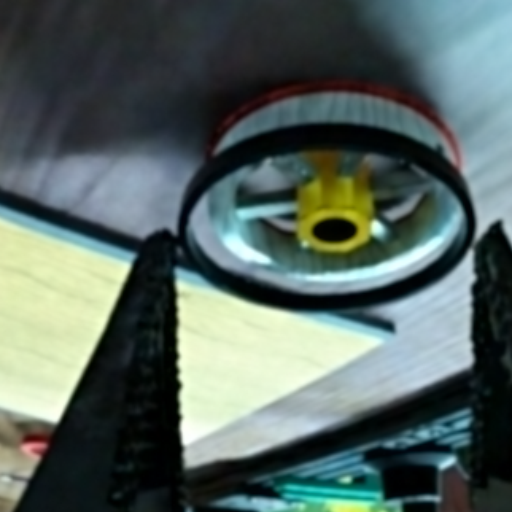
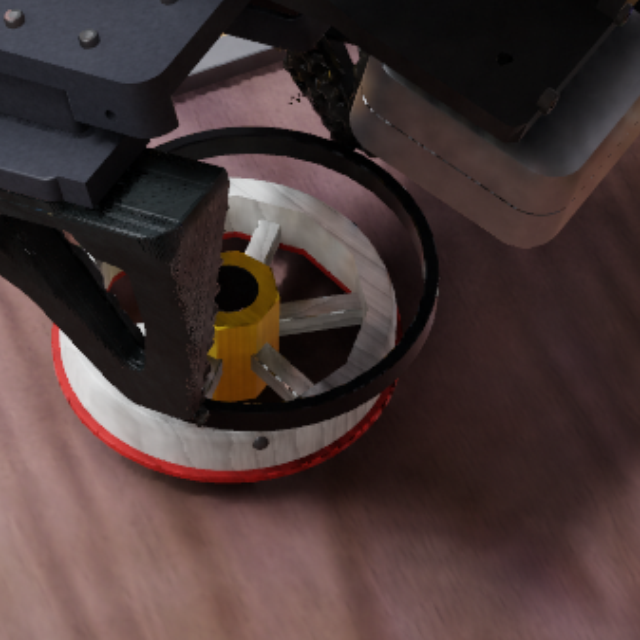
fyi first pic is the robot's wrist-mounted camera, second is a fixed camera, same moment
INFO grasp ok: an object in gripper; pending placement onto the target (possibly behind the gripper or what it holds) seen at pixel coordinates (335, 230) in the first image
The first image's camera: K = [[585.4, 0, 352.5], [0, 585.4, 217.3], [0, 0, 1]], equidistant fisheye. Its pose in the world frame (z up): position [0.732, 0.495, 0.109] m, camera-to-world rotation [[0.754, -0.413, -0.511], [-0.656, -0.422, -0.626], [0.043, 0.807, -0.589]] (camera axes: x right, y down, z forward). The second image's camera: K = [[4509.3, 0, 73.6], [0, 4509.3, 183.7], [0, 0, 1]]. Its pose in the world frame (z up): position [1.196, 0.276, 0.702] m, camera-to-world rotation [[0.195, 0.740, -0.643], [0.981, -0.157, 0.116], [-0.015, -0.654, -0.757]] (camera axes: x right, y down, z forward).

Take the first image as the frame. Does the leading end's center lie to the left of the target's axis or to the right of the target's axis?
left
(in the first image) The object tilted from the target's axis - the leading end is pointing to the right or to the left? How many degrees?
1 deg left
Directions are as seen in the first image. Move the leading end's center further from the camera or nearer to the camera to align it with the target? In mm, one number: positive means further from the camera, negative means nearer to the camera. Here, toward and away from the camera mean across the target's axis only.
+4.3
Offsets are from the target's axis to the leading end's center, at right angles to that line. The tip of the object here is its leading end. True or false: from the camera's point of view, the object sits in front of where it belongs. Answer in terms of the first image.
True
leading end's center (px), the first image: x=326, y=226
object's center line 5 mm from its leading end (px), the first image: x=327, y=243
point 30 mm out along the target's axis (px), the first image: x=339, y=339
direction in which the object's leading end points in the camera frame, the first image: [-0.05, -0.81, 0.59]
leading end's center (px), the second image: x=252, y=285
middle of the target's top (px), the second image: x=227, y=289
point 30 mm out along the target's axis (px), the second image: x=229, y=188
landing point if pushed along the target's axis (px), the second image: x=252, y=290
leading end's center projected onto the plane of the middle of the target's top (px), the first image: x=326, y=221
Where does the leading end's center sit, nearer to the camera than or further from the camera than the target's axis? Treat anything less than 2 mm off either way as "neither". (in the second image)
neither
